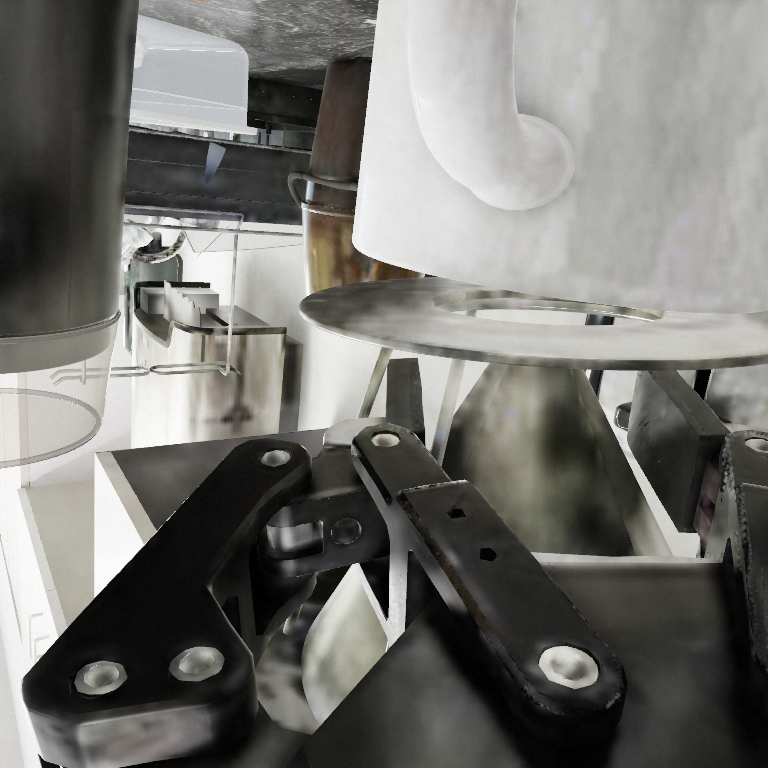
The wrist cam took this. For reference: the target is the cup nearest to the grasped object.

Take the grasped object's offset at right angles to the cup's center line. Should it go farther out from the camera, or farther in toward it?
Farther in toward the camera, 6.6 mm.
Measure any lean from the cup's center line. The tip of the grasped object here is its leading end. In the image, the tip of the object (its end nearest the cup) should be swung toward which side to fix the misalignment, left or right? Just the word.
right
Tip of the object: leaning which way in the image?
Left
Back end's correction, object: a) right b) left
b
